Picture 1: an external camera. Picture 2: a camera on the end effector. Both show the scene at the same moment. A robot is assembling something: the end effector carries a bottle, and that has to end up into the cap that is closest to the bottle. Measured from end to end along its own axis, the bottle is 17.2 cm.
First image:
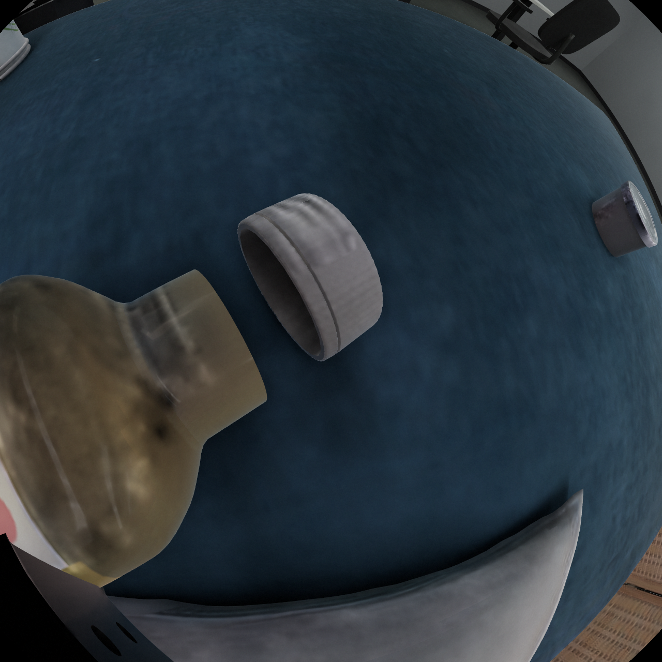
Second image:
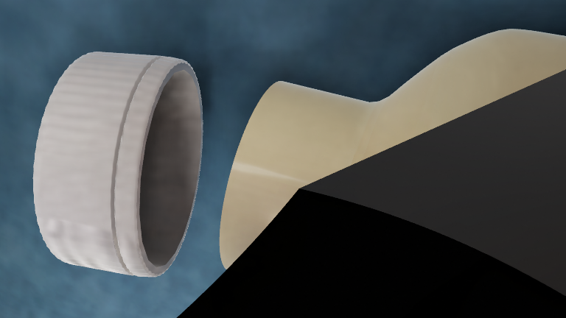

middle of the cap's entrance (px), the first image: (277, 294)
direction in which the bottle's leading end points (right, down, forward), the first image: [0.76, -0.47, 0.45]
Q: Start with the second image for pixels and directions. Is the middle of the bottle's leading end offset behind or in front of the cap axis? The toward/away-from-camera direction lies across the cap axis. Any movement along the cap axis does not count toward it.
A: in front
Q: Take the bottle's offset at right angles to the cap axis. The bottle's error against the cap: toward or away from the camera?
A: Toward
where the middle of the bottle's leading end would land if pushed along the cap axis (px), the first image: (283, 300)
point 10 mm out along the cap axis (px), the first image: (243, 315)
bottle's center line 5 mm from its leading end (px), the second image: (285, 183)
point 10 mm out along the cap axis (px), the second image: (226, 175)
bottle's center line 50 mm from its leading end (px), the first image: (54, 443)
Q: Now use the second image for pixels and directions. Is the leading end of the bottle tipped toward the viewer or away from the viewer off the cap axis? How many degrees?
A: away, 6°
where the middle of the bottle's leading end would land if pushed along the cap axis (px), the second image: (169, 165)
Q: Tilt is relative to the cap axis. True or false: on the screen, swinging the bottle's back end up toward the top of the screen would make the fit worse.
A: False
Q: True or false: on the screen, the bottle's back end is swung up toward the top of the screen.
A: False
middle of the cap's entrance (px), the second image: (174, 168)
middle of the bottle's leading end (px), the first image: (225, 337)
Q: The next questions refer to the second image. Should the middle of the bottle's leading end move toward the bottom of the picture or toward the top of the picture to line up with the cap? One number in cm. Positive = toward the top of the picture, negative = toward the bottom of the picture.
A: 0.0
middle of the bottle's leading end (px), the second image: (259, 176)
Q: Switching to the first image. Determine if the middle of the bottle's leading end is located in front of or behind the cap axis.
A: in front
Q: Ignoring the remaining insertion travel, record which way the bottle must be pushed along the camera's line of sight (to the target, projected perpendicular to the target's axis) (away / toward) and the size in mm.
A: Away, 3 mm
